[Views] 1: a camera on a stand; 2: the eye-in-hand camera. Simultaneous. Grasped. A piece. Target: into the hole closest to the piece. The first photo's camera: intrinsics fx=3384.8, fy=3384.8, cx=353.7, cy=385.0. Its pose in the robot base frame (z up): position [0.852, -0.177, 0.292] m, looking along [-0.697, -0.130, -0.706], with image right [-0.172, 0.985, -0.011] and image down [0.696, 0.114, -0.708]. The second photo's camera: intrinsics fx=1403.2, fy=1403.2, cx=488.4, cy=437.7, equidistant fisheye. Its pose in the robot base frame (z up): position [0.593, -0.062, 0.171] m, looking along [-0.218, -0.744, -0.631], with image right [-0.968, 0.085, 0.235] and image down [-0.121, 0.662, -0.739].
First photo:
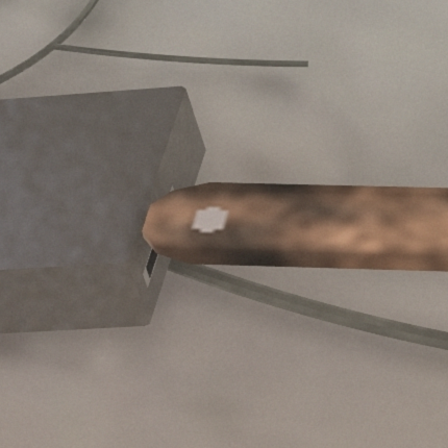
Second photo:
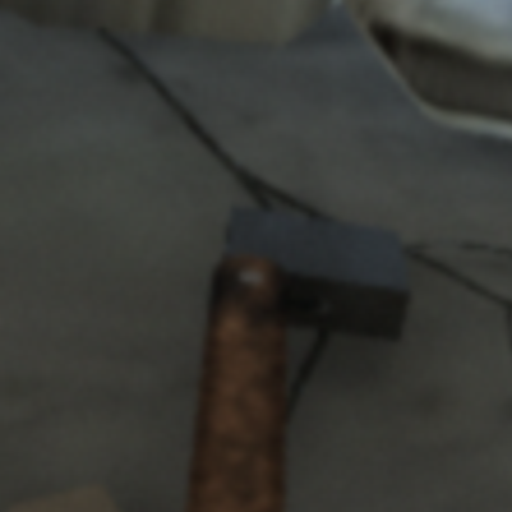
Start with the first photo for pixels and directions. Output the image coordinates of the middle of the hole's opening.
(160, 235)

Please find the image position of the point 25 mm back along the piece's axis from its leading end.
(369, 227)

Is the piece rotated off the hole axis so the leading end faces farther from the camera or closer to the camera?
closer

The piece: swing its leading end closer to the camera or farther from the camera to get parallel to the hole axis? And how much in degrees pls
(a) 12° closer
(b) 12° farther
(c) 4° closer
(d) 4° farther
d

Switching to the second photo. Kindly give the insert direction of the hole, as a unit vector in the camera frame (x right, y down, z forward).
[-0.13, -0.48, 0.87]

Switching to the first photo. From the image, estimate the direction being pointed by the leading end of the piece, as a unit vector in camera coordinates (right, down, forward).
[-0.98, -0.04, 0.21]

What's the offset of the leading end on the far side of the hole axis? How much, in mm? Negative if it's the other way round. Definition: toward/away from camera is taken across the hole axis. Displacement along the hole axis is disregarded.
-9.8

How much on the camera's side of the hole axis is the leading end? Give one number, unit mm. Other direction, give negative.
9.8

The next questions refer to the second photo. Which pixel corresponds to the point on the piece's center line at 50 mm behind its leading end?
(239, 436)

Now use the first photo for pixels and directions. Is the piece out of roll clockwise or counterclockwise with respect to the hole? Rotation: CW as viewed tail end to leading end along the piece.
counterclockwise

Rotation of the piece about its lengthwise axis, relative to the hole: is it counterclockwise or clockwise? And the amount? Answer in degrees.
counterclockwise, 3°

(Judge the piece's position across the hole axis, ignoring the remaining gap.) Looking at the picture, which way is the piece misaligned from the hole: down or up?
Up

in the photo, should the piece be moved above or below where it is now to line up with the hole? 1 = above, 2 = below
2

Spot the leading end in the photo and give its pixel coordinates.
(146, 221)

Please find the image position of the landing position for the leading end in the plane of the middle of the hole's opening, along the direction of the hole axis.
(129, 222)

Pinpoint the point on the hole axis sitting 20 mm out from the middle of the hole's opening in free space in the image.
(329, 225)

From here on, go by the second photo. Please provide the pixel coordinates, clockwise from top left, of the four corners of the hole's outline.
(246, 291), (322, 302), (320, 311), (245, 300)

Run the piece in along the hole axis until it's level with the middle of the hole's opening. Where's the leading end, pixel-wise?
(252, 253)

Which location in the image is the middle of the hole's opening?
(283, 301)

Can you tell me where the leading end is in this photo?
(252, 258)

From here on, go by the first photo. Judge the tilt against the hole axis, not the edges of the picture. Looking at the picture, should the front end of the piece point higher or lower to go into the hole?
lower

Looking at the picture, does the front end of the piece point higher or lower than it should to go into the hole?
higher
